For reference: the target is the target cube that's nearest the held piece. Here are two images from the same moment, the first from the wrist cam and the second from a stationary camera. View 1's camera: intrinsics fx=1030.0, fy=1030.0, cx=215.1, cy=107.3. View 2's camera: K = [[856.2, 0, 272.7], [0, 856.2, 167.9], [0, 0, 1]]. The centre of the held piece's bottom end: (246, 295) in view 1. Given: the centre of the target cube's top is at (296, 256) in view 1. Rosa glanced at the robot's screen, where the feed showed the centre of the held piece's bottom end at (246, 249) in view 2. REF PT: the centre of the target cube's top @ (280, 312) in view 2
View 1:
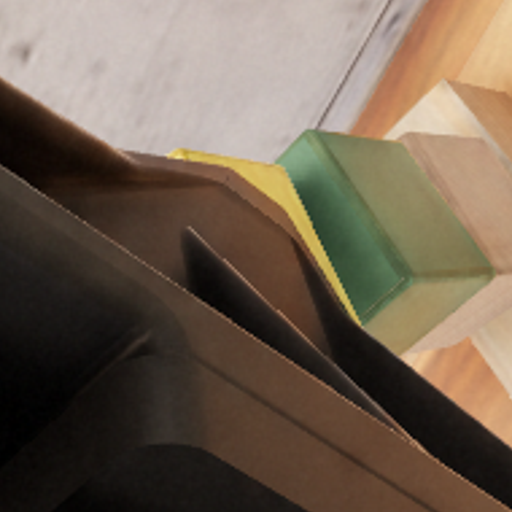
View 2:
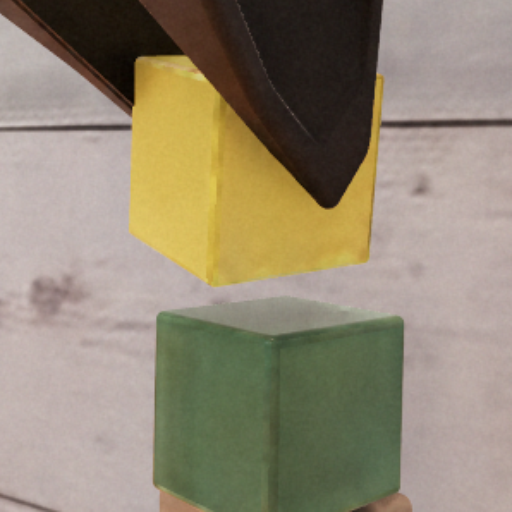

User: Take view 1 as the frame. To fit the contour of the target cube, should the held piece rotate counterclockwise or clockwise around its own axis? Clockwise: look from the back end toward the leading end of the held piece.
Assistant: Counterclockwise

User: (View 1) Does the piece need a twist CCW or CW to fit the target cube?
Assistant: It needs a 9.3° twist CCW.

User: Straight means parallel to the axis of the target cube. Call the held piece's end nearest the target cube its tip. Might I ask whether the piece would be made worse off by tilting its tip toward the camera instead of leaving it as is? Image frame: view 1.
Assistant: No

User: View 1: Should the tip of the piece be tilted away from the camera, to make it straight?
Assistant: No

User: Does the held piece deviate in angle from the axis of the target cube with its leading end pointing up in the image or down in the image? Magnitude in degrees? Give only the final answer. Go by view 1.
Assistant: Down, 0.3 deg

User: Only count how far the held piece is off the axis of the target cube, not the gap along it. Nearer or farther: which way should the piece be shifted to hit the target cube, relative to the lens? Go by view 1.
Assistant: Nearer

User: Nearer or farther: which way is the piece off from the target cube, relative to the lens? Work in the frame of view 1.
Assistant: Farther

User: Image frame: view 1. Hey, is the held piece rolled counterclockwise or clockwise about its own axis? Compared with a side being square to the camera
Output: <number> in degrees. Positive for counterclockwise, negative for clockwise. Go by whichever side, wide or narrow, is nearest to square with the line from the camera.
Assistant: 22.4
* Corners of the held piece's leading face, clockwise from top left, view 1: (136, 252), (281, 161), (372, 345), (212, 429)
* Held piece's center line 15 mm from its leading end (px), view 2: (250, 158)
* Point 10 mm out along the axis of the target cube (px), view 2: (281, 250)
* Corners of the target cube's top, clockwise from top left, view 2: (151, 310), (286, 293), (409, 315), (272, 338)
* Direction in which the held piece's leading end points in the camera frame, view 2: [-0.06, 0.98, 0.20]
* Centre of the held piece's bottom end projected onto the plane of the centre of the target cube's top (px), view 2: (245, 310)
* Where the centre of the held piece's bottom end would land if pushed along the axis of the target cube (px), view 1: (287, 292)

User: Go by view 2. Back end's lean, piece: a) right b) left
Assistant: a
